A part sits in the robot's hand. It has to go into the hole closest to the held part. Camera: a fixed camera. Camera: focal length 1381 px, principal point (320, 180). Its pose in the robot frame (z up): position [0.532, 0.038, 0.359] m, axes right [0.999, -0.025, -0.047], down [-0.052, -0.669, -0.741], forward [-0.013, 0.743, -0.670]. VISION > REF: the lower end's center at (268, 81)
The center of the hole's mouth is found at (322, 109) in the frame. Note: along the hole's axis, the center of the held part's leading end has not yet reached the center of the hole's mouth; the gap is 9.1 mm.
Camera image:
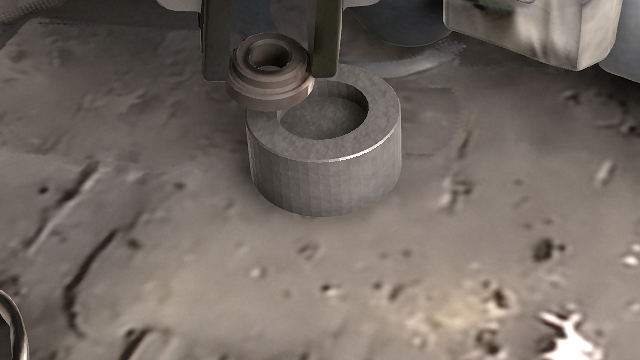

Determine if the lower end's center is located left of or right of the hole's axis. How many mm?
Left, 14.3 mm
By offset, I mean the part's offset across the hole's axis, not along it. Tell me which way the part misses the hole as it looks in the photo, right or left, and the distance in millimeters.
Left, 14.3 millimeters
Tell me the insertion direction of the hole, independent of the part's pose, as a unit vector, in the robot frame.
[0.00, 0.00, -1.00]
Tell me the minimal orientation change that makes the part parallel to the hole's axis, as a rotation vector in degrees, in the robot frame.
[-5, -6, 0]
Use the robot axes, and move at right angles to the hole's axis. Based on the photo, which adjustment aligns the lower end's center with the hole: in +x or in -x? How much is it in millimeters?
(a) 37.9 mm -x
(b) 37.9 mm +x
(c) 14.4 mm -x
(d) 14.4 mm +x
d
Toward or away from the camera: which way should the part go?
Toward the camera
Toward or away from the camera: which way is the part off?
Away from the camera
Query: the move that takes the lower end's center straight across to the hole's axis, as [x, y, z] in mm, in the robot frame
[14.4, -2.2, 0.0]
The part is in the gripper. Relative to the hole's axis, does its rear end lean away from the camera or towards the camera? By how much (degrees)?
Towards, 5.6°
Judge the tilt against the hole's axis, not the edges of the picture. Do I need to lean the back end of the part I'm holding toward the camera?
No.
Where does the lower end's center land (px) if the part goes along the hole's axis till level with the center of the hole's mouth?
(271, 107)
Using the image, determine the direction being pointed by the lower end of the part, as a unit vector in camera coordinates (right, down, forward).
[-0.05, 0.68, 0.73]
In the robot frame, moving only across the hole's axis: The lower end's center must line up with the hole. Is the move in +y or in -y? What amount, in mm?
-y, 2.2 mm
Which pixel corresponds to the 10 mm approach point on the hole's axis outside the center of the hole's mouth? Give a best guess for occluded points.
(321, 81)
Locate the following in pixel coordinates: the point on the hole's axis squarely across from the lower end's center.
(321, 83)
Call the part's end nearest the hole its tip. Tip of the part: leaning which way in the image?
Left
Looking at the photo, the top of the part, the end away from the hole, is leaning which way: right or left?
right
